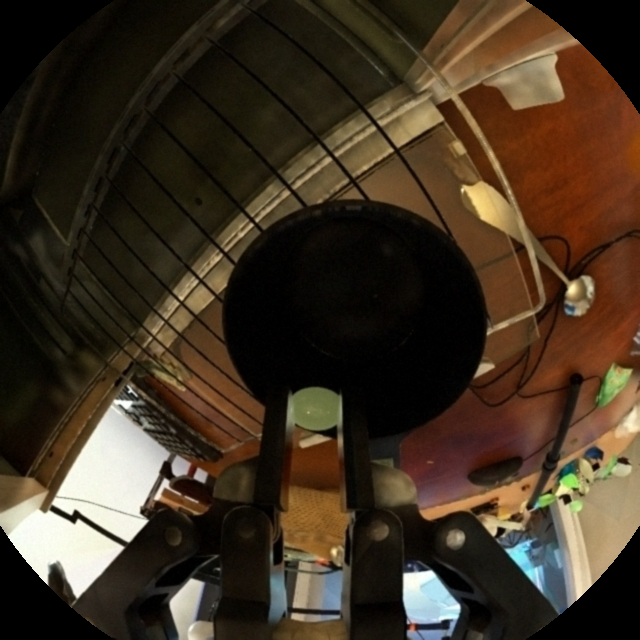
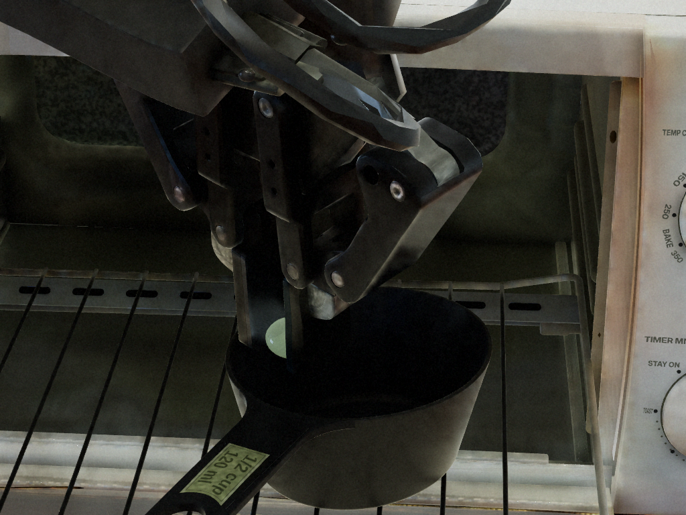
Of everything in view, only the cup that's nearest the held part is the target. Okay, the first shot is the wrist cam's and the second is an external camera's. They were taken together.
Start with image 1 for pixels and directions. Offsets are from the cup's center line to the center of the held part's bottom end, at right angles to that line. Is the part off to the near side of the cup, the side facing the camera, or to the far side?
far

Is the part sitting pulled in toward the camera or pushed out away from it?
Pushed out away from the camera, 17.5 mm.

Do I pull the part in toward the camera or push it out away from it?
Pull it in toward the camera, 17.5 mm.

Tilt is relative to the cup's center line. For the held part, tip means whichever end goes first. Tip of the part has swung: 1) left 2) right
1

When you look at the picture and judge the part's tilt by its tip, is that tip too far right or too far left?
The tip is too far left.

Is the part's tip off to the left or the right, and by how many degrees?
The left, 5.0°

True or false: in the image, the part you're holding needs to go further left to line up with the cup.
False

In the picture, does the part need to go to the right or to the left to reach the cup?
It needs to go to the right.

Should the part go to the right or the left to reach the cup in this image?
The right
